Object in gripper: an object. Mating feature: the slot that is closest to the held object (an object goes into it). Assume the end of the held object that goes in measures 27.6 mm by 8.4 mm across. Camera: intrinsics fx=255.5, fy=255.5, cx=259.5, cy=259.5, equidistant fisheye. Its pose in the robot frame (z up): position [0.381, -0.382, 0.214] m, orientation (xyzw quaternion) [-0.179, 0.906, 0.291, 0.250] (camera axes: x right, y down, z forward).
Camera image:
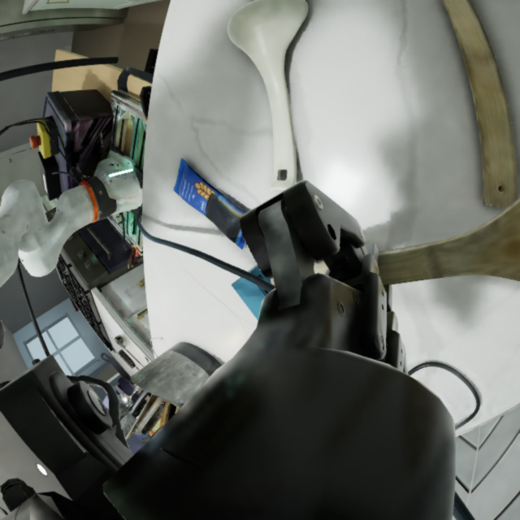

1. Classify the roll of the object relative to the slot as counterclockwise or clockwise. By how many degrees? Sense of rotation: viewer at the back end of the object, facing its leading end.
clockwise, 3 deg

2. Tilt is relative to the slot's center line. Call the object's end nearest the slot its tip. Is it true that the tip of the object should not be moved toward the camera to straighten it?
No

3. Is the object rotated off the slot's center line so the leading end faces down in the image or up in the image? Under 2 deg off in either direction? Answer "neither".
up

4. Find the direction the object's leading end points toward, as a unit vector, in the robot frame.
[0.66, 0.71, -0.24]

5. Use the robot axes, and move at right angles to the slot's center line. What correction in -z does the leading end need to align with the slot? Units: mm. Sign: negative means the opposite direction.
0.6

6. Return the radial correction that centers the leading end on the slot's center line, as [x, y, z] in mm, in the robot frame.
[0.6, -0.4, -0.6]

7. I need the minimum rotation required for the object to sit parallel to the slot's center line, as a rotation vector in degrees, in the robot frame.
[12, -7, 10]

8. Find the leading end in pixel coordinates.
(274, 282)

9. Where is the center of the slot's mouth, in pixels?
(265, 286)

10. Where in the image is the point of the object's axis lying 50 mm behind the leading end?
(307, 279)

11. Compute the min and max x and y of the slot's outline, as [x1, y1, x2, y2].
[255, 273, 275, 299]

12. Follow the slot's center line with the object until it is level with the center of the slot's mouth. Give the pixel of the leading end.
(265, 287)
